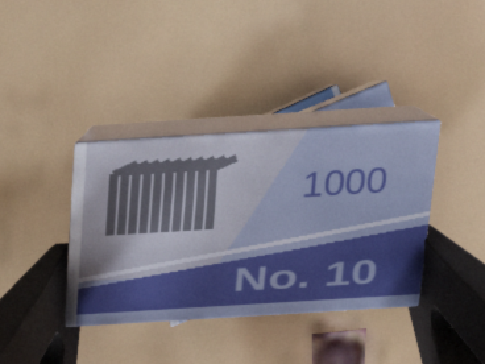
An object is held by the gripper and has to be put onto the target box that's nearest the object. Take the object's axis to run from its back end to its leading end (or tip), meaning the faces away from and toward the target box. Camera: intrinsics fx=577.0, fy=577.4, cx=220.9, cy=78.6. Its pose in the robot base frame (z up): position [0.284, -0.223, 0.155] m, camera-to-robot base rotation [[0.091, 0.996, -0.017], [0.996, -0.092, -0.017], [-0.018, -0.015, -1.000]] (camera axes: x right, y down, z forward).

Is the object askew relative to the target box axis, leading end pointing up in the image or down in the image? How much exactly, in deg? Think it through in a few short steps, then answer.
Leading end at (244,199)
10 mm back along its center line: (247,219)
If it were straight, that would be at (245,210)
The difference has a component of 9.3 px down in the image
At about 5.91 px/mm, that's 9.3 / 5.91 = 1.6 mm
Its back end leans asin(1.6 / 10) = 9° that way, so its leading end points up in the image
So: 9 degrees up
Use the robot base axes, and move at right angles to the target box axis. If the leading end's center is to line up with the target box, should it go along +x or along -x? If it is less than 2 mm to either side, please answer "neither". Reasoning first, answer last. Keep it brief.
Move right ≈ 8.0 mm, along [0.09, 1.00, 0.00]
Move down in the image ≈ 4.8 mm, along [1.00, -0.09, 0.00]
x: 8.0 × 0.09 + 4.8 × 1.0 = 5.5 mm
So: +x
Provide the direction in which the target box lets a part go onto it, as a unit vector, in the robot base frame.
[0.00, 0.00, -1.00]
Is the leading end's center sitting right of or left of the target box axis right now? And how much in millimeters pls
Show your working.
Leading end at (244,199), target box at (278,204)
Gap along the axis ≈ 19.3 mm
Pushed straight on, it lands at (242,182)
Its miss has a component of 36.2 px left
Scale that way ≈ 4.54 px/mm
Offset = 36.2 / 4.54 = 8.0 mm
So: 8.0 mm left
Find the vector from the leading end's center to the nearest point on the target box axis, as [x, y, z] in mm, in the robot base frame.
[5.5, 7.5, 0.0]
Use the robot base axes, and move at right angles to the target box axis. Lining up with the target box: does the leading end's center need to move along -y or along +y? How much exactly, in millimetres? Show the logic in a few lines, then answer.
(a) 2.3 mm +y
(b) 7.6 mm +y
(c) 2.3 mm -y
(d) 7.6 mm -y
Move right ≈ 8.0 mm, along [0.09, 1.00, 0.00]
Move down in the image ≈ 4.8 mm, along [1.00, -0.09, 0.00]
y: 8.0 × 1.0 + 4.8 × -0.09 = 7.6 mm
So: b
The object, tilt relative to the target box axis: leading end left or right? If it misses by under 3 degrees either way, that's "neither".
neither
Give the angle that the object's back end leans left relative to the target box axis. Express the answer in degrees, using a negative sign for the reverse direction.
-2
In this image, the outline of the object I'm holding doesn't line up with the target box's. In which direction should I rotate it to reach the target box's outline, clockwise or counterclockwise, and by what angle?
Counterclockwise, 19°.
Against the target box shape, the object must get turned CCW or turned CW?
CCW
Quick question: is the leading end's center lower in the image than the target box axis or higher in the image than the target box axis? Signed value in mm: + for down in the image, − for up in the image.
-4.8
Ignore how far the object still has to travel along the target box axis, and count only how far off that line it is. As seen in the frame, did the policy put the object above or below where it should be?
Above
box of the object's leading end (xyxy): [82, 104, 412, 290]
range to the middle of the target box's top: 13.1 cm
